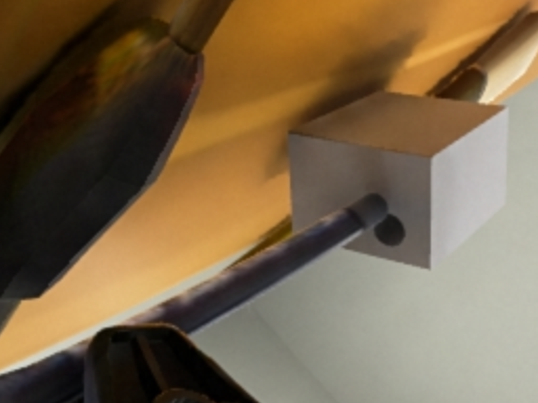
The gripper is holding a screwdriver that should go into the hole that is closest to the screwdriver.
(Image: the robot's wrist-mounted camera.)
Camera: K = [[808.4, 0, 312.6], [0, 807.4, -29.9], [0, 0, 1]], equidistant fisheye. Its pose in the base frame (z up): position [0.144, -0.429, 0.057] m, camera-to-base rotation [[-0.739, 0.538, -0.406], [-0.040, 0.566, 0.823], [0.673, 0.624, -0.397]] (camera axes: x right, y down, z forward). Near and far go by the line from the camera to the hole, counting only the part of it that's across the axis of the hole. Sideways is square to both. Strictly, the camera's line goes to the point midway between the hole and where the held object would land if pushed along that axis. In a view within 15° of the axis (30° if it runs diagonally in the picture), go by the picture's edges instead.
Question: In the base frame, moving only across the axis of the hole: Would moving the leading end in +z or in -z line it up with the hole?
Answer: +z

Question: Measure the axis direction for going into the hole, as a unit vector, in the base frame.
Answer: [-0.81, 0.58, 0.00]

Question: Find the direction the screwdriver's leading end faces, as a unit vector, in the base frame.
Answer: [-0.74, 0.68, -0.01]

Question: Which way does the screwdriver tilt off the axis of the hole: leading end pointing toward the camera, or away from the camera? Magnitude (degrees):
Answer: 7° away

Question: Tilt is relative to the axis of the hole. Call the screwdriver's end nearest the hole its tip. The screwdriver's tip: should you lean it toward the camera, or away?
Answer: toward

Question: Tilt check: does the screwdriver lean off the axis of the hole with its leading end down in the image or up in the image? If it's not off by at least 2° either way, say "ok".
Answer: ok

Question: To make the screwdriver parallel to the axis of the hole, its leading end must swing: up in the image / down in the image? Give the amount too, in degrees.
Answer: 1° up

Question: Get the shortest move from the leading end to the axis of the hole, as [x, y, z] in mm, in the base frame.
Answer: [2.0, 2.7, 5.6]

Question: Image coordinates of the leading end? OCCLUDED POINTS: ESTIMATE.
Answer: (374, 207)

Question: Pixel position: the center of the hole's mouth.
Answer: (388, 229)

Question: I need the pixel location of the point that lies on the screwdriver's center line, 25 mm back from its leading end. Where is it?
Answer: (318, 240)

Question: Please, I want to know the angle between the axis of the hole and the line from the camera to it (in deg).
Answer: 38

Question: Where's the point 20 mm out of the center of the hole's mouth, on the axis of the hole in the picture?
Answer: (341, 263)

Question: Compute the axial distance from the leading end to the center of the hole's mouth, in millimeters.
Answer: 2

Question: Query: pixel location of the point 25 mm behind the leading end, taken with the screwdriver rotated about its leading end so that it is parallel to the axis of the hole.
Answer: (310, 248)

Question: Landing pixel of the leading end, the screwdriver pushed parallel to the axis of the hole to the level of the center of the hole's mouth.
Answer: (379, 204)

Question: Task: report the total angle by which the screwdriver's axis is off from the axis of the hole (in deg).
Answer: 7
